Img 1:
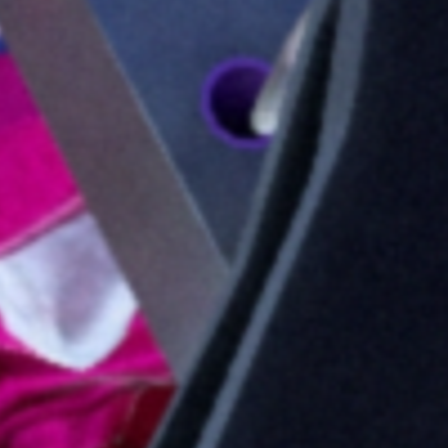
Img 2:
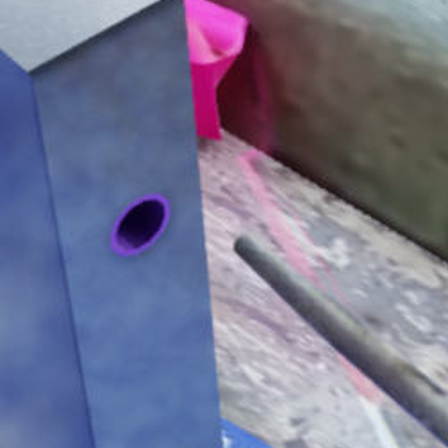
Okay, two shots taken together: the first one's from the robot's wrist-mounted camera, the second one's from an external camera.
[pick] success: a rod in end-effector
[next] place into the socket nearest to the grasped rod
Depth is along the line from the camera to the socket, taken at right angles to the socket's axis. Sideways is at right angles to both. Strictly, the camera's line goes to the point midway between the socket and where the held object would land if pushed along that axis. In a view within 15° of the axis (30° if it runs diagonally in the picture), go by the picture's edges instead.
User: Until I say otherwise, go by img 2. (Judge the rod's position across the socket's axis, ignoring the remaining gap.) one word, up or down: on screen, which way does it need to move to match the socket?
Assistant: down
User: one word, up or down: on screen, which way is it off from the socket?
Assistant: up
